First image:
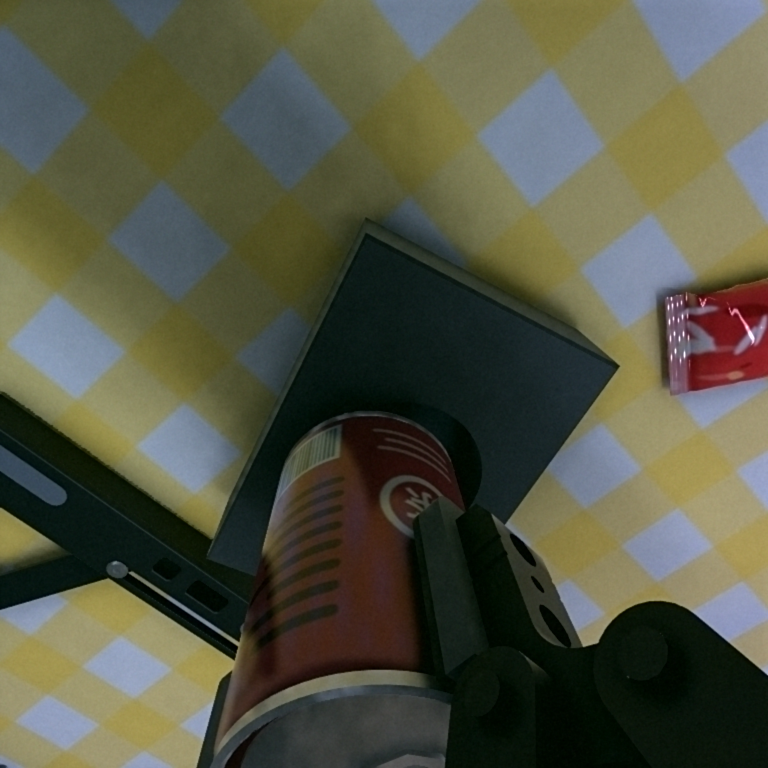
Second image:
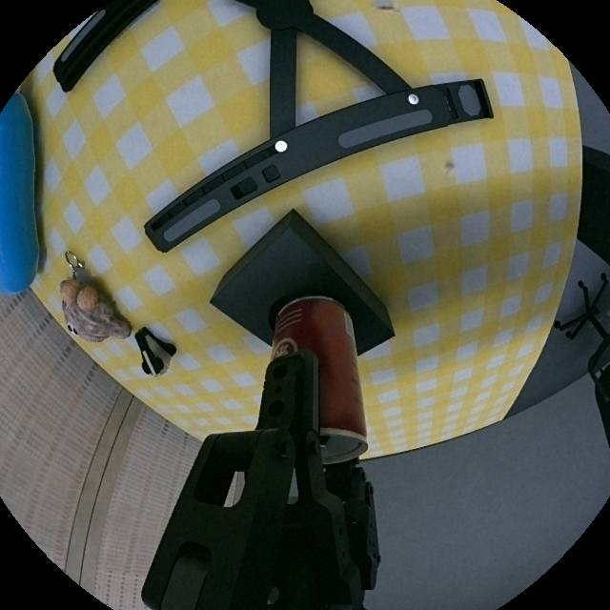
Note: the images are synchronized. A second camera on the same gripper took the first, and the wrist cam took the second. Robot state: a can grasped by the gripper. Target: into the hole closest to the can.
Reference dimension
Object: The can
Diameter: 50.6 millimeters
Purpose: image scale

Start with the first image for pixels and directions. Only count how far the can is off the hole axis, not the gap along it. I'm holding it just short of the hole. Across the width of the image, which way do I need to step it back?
To the right.

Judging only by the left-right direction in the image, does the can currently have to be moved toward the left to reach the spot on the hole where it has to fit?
No

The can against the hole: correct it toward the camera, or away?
away
